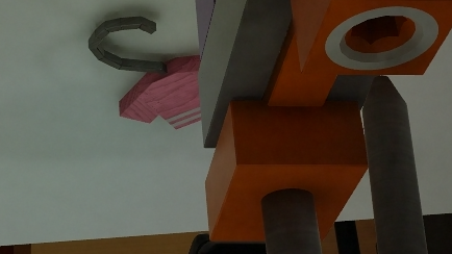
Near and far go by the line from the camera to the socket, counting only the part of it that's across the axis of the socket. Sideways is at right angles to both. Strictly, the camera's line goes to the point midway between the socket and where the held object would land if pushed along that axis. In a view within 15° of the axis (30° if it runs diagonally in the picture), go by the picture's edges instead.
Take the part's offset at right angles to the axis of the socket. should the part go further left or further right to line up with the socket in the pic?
further right

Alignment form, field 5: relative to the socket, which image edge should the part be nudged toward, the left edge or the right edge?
Right edge

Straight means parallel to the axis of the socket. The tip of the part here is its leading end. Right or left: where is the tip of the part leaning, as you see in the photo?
right

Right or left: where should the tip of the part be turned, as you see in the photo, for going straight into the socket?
left

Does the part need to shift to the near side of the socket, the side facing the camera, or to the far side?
near
